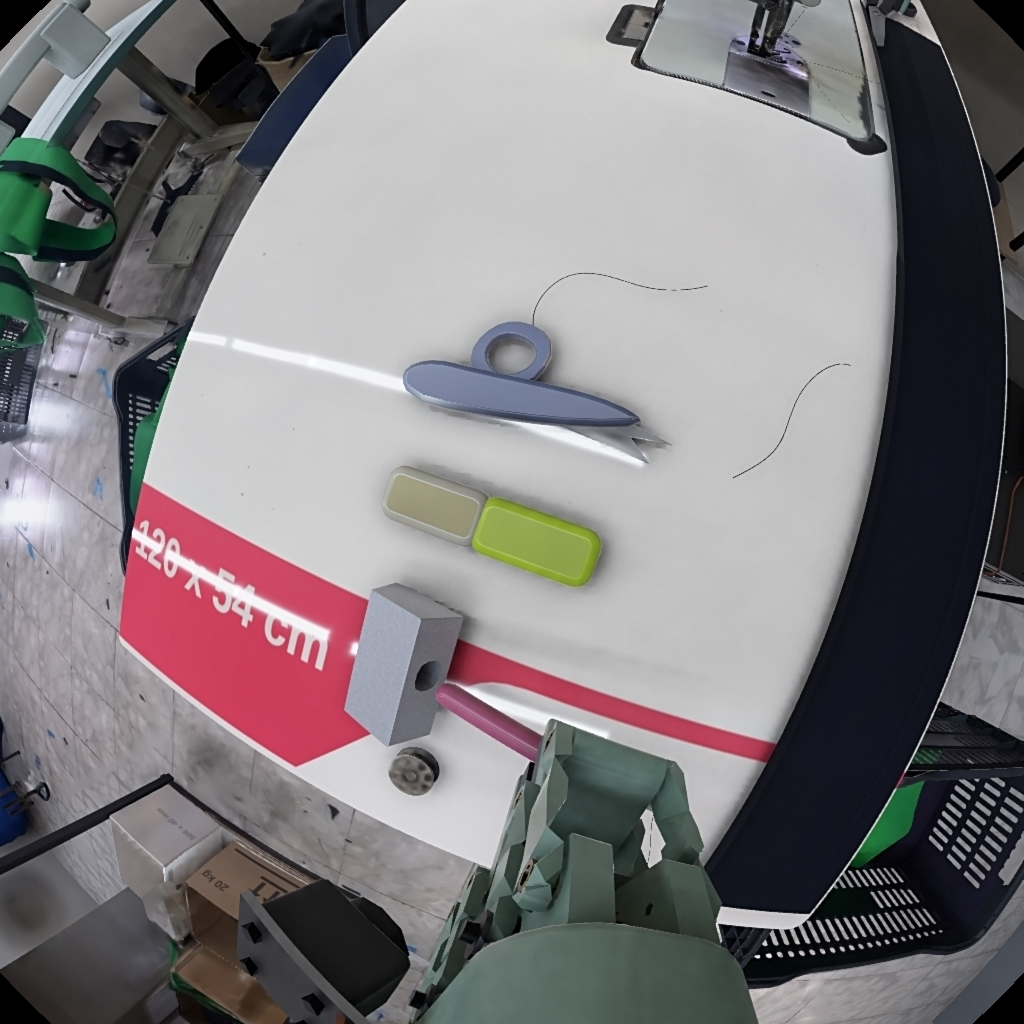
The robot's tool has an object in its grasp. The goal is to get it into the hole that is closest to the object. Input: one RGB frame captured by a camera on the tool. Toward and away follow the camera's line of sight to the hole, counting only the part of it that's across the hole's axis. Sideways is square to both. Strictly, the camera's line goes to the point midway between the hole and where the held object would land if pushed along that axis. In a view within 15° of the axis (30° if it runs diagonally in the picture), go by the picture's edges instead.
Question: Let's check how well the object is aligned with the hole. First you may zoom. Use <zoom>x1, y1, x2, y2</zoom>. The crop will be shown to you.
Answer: <zoom>340, 590, 490, 740</zoom>
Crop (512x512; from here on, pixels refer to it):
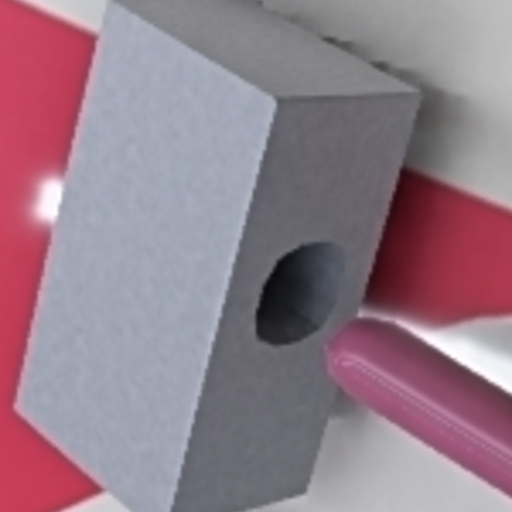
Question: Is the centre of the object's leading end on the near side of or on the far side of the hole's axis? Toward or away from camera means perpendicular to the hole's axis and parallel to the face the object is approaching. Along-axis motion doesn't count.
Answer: Near side
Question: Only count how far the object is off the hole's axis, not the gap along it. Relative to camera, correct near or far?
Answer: Far
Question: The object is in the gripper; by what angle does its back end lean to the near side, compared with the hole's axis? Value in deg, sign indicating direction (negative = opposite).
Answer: -8
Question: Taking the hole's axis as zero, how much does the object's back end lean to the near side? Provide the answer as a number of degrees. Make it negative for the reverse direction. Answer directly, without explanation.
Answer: -8
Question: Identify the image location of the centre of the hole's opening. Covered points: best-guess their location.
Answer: (300, 294)
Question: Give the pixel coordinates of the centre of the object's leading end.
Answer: (338, 335)
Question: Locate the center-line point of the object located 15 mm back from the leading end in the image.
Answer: (435, 397)
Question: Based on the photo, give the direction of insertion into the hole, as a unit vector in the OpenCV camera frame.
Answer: [-0.78, -0.25, 0.57]
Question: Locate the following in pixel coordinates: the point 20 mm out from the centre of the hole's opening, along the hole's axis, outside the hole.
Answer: (412, 366)
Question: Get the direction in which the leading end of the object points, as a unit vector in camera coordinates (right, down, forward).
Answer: [-0.82, -0.33, 0.46]
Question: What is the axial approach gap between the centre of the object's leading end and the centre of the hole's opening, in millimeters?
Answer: 13.4 mm
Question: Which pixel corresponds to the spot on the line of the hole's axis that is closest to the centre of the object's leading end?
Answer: (374, 342)
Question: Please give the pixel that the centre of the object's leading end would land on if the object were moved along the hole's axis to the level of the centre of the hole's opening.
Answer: (264, 285)
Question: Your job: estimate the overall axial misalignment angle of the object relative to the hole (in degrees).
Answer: 8 degrees
